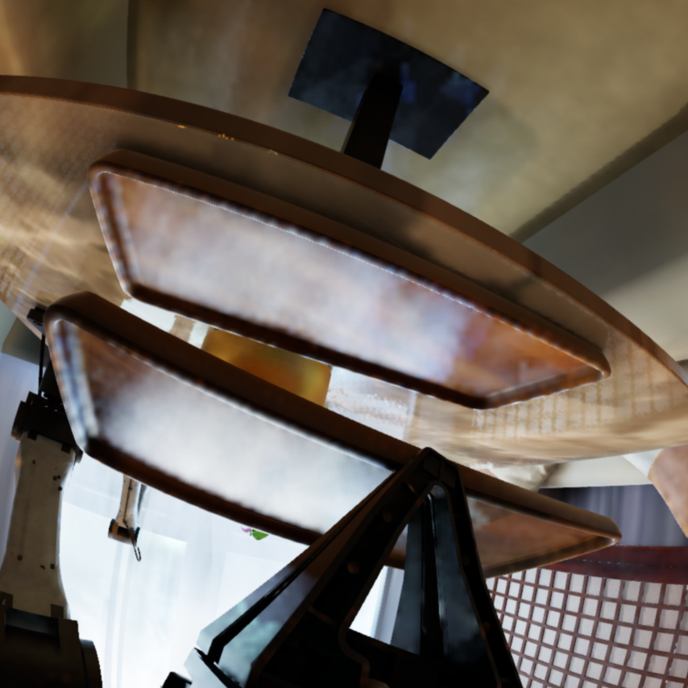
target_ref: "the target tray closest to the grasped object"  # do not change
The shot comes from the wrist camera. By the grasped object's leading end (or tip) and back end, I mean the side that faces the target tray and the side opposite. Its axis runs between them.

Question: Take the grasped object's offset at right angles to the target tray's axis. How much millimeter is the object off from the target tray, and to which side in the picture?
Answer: 15.3 mm to the right
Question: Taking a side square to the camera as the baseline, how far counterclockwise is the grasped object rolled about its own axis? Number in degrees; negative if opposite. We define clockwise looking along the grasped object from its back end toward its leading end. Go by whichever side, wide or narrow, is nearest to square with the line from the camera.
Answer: -27
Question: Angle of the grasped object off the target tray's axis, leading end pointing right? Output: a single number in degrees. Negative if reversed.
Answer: -1
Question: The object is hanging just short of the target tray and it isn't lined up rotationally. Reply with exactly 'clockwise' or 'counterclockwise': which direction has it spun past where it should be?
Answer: clockwise
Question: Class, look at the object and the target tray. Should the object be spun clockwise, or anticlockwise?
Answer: anticlockwise
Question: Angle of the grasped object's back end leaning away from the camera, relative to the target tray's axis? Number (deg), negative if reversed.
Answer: -21
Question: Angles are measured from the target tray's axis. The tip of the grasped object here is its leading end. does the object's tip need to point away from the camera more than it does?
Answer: no
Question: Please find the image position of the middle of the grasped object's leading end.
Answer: (358, 498)
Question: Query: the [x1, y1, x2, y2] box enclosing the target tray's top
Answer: [79, 156, 620, 412]
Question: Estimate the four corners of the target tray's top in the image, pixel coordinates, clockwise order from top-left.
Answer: (79, 156), (620, 376), (481, 412), (124, 297)
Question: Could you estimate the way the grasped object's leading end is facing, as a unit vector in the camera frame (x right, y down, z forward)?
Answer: [0.11, -0.72, 0.68]
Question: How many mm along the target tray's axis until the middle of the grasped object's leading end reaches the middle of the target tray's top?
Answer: 73.9 mm
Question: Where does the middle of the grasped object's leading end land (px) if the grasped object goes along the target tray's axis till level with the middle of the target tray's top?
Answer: (387, 339)
